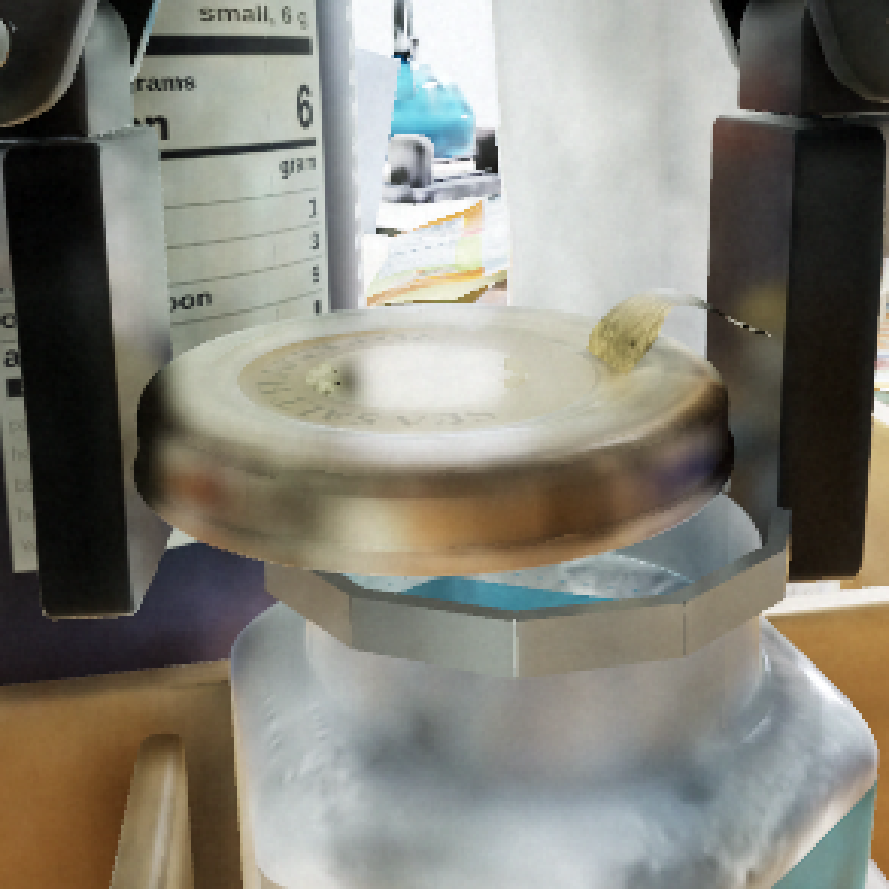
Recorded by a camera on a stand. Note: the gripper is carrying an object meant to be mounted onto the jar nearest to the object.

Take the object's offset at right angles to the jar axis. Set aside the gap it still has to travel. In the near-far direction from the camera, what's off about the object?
It's too far from the camera.

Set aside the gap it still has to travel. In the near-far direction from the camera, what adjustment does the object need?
Move it nearer the camera.

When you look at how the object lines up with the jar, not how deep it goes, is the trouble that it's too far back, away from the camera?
Yes

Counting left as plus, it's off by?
7.4 mm

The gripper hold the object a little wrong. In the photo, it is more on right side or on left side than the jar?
Left side

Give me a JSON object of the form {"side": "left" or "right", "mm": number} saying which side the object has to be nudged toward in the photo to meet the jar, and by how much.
{"side": "right", "mm": 7.4}
